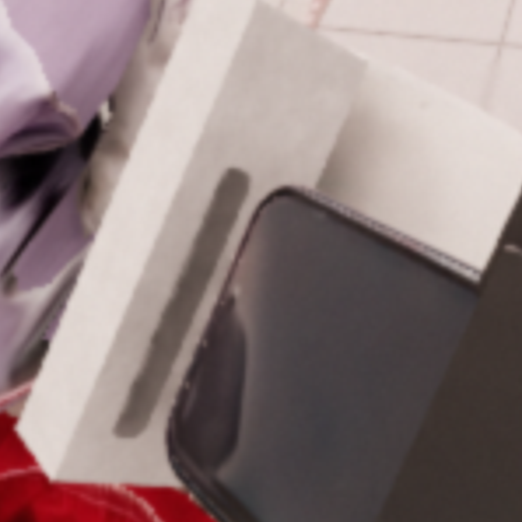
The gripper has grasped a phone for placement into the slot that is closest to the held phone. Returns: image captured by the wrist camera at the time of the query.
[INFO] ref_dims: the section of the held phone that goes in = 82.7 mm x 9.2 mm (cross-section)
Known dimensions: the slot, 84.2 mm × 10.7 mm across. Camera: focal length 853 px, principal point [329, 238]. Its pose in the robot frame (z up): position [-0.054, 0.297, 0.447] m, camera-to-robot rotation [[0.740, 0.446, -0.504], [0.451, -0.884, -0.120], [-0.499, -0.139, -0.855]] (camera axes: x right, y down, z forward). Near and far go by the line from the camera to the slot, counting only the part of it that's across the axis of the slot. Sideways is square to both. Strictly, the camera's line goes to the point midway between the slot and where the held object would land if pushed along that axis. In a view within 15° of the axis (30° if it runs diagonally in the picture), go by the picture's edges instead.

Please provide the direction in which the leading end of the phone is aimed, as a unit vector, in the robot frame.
[-0.96, -0.07, -0.26]
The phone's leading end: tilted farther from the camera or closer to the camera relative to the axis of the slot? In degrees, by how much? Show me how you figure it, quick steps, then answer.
If it were straight, the phone would be seen about 41° from end-on
It's seen about 41° from end-on
Its rear end leans 41 - 41 = 0°
Final answer: 0 deg
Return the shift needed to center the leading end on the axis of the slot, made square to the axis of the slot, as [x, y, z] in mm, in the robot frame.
[0.5, -4.9, -0.7]
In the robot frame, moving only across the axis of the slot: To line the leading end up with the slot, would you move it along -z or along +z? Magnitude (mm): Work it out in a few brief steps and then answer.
Move down in the image ≈ 4.3 mm, along [-0.04, -0.94, 0.34]
Move farther from the camera ≈ 2.4 mm, along [0.27, -0.33, -0.90]
z: 4.3 × 0.34 + 2.4 × -0.9 = -0.7 mm
Final answer: -z, 0.7 mm
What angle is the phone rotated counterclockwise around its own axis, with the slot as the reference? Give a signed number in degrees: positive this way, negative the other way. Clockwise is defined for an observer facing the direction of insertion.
1
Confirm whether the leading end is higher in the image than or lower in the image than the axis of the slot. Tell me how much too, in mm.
Higher, 4.3 mm
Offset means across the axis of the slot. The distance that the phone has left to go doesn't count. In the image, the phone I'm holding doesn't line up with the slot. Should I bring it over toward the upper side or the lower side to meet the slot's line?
lower
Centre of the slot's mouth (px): [182, 306]
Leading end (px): [218, 314]
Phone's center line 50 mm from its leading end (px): [333, 402]
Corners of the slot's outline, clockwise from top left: [226, 164], [255, 175], [141, 439], [109, 436]
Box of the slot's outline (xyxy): [109, 164, 255, 439]
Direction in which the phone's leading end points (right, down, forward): [-0.61, -0.33, 0.71]
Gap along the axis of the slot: 17.3 mm
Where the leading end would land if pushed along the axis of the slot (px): [187, 290]
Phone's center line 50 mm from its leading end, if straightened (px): [331, 403]
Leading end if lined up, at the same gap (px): [213, 331]
